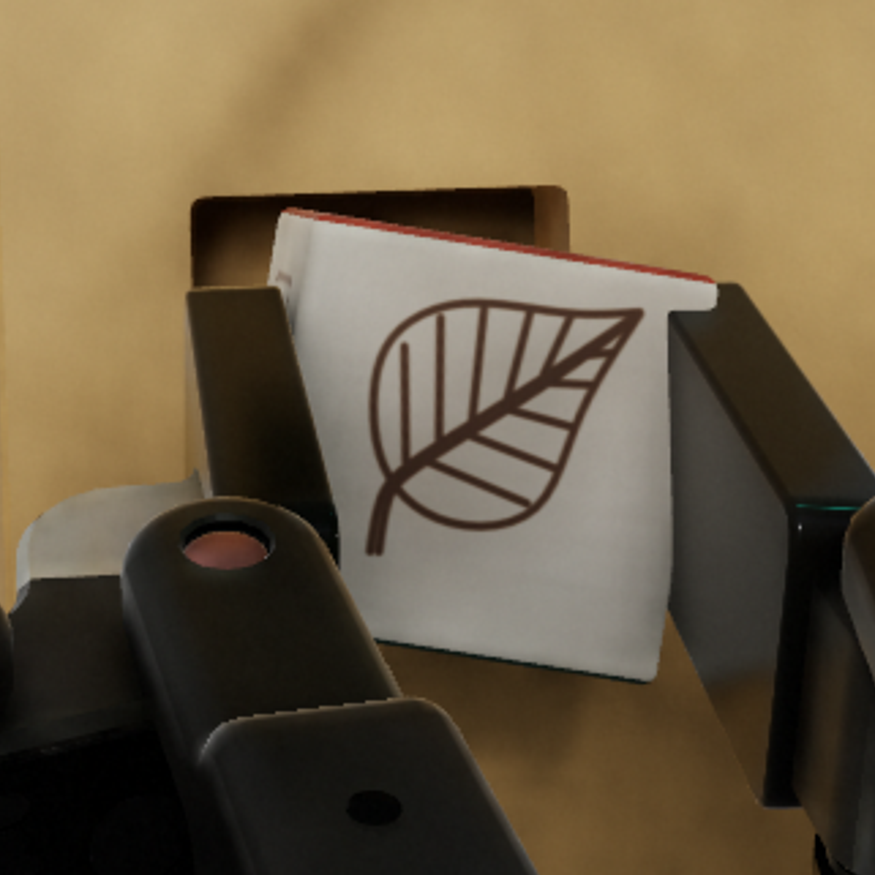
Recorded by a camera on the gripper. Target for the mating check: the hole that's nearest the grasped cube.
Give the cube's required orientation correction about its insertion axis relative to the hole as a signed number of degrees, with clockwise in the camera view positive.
-11°
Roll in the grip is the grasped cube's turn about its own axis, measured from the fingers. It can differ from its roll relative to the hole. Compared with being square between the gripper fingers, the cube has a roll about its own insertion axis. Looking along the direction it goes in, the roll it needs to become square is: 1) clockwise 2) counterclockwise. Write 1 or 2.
2
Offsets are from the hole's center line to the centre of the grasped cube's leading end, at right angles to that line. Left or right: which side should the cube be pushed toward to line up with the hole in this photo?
left
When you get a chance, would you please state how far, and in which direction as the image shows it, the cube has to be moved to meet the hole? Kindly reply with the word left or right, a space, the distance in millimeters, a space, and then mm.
left 2.9 mm
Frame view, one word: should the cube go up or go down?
up
